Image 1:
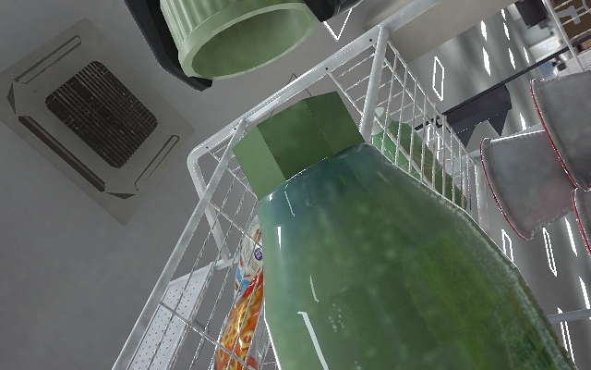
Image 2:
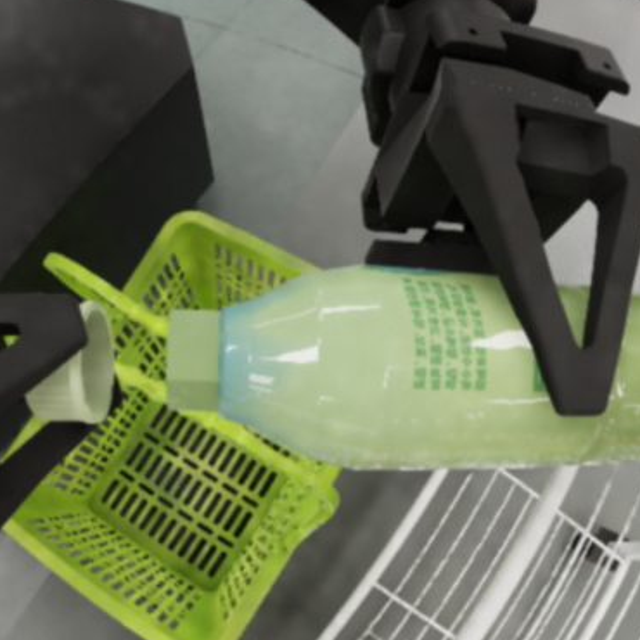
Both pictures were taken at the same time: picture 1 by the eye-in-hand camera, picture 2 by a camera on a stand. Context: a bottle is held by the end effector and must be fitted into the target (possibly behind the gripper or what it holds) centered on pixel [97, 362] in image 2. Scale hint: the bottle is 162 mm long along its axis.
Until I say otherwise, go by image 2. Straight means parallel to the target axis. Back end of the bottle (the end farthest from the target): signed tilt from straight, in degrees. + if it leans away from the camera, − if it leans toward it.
5°
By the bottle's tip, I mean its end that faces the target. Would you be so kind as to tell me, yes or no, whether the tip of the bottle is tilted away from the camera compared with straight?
No
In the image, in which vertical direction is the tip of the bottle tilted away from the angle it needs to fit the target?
Up
